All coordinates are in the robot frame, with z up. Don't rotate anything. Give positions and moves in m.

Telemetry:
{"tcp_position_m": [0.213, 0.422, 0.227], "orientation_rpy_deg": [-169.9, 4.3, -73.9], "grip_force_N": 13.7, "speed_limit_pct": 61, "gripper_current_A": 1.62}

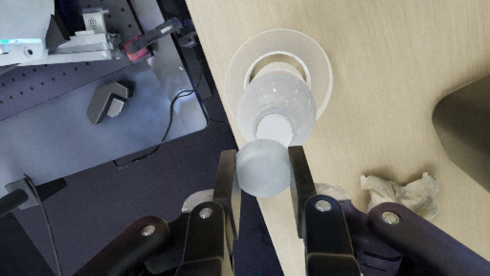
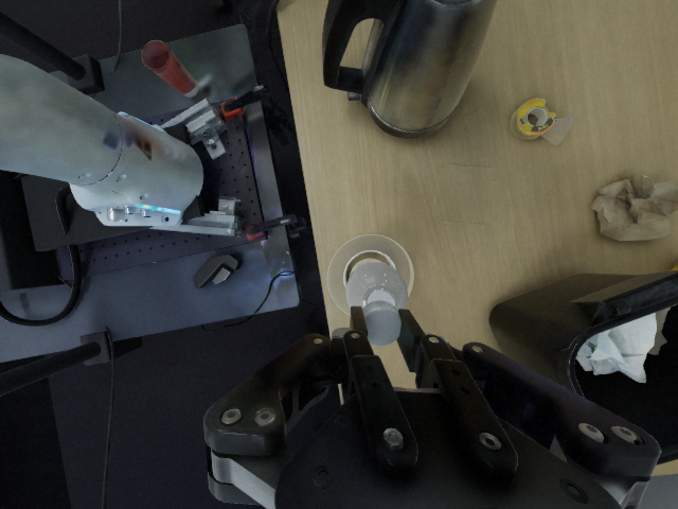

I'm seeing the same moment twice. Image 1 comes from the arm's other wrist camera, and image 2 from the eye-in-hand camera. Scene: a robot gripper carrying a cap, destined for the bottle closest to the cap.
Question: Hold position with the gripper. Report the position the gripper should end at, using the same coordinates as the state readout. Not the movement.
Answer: [0.213, 0.422, 0.227]
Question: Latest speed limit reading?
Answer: 61%
